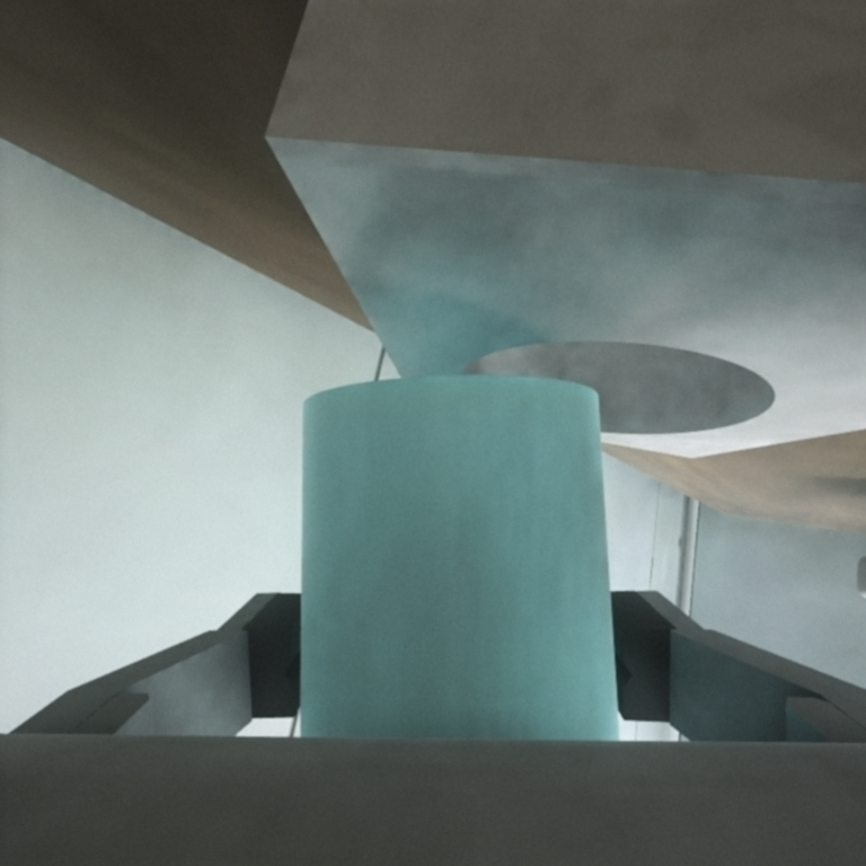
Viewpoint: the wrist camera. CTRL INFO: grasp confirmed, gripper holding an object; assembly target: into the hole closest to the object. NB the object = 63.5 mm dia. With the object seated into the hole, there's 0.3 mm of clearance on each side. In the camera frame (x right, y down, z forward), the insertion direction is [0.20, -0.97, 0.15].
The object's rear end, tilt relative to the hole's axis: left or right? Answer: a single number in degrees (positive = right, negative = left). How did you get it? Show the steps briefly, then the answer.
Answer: Leading end at [447, 407]
50 mm back along its center line: [453, 631]
If it were straight, that would be at [402, 634]
The difference has a component of 46.6 px right
At about 4.63 px/mm, that's 46.6 / 4.63 = 10.1 mm
Its rear end leans asin(10.1 / 50) = 12° that way, so its leading end points left
Final answer: 12

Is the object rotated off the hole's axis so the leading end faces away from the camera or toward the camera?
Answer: toward

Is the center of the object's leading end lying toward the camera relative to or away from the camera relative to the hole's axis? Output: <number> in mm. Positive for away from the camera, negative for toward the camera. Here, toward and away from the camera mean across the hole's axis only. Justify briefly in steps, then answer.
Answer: Leading end at [447, 407], hole at [590, 401]
Gap along the axis ≈ 9.1 mm
Pushed straight in, it lands at [455, 371]
Its miss has a component of 12.7 px toward the camera
Scale that way ≈ 1.35 px/mm
Offset = 12.7 / 1.35 = 9.4 mm
Final answer: -9.4
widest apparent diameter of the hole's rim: 314 px
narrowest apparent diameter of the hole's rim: 91 px
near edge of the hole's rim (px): [639, 343]
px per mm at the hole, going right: 4.4
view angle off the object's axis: 81°
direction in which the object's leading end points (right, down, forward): [-0.02, -1.00, 0.08]
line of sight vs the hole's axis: 73°
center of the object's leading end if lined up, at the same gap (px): [585, 437]
